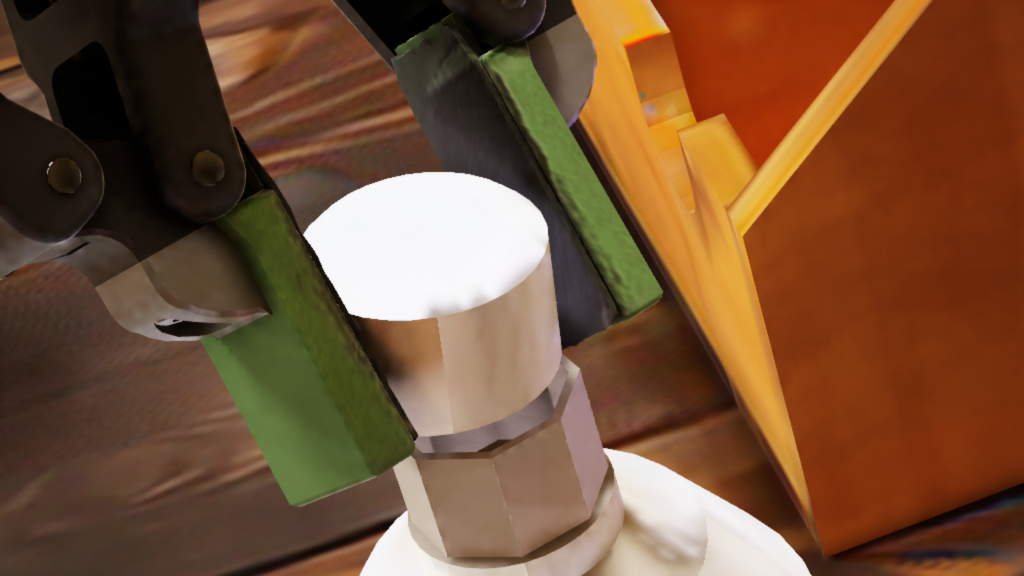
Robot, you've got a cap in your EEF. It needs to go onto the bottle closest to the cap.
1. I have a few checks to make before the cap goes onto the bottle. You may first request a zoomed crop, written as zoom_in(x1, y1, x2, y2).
zoom_in(180, 30, 700, 550)
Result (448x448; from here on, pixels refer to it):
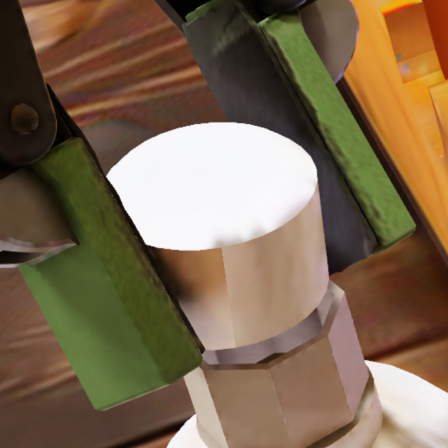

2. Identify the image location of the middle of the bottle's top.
[257, 314]

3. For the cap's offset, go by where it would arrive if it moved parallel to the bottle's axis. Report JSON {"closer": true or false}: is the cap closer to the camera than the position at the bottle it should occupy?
{"closer": false}

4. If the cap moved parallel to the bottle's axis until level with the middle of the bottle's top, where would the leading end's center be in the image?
[232, 316]

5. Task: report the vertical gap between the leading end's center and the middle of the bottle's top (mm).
6.2 mm

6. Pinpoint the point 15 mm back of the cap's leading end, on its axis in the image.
[210, 205]

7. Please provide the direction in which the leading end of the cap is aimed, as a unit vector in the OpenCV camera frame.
[0.10, 0.82, 0.56]

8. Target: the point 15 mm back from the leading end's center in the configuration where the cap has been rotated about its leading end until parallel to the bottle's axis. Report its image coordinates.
[196, 208]

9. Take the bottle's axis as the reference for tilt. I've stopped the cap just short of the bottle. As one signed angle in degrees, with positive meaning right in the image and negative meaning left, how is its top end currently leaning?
8.1°

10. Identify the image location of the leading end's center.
[222, 285]
